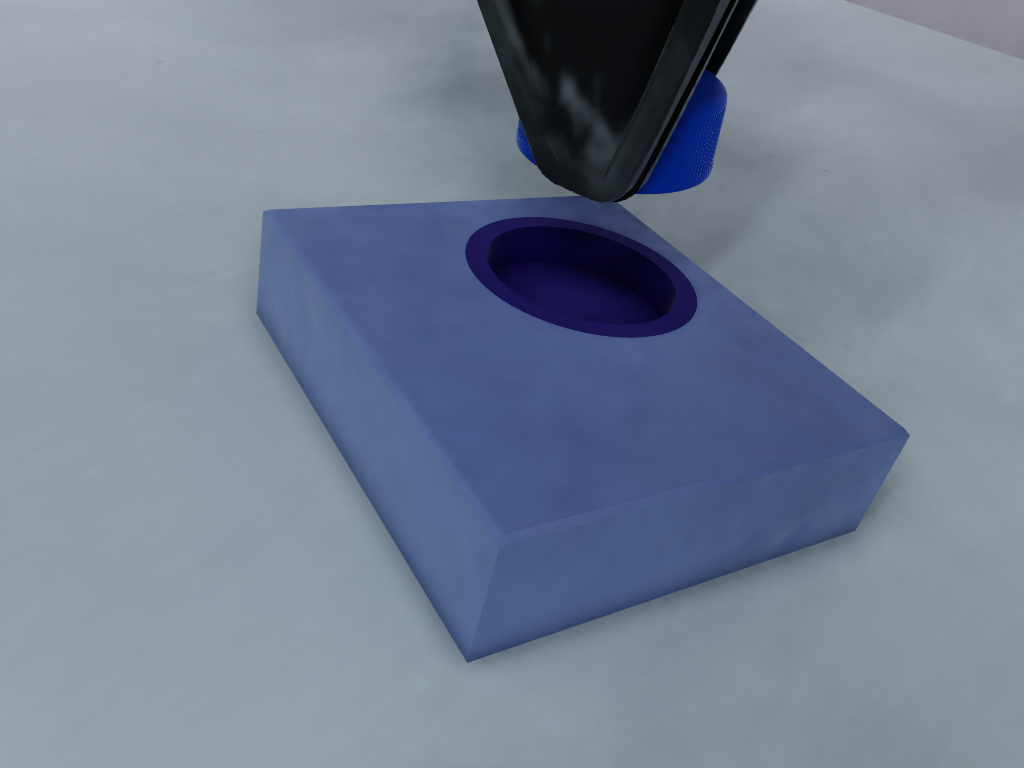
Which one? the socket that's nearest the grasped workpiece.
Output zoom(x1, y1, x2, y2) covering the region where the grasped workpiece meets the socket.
zoom(370, 40, 710, 380)
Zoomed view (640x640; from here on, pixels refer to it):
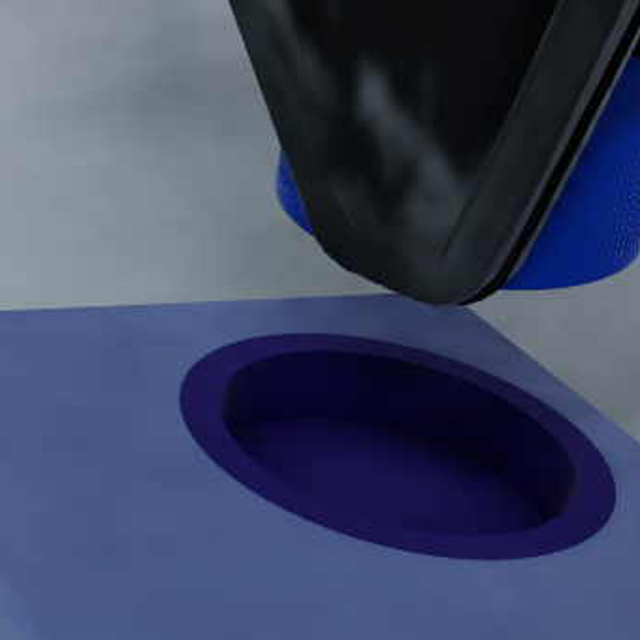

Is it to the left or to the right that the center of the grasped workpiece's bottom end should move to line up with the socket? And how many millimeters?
Right, 0.5 mm

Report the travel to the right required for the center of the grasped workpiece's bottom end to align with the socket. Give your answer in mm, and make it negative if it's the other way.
0.5

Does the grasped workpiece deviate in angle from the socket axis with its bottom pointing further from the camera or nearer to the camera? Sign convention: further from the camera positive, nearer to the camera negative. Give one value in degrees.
3

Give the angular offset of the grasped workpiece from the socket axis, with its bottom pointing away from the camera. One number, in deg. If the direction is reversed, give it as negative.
3

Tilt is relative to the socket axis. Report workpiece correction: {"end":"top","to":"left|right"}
{"end":"top","to":"right"}

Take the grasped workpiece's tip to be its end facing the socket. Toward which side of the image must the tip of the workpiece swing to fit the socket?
Left

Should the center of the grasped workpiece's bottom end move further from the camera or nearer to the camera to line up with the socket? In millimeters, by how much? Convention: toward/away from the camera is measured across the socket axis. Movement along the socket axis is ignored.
Further, 2.7 mm

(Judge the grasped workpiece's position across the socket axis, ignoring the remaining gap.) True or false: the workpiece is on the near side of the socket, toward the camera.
True
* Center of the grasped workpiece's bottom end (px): (458, 209)
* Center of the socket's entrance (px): (399, 436)
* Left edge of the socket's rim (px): (223, 387)
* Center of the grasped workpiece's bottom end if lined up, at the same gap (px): (466, 200)
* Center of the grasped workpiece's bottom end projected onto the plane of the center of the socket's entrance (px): (391, 447)
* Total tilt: 6°
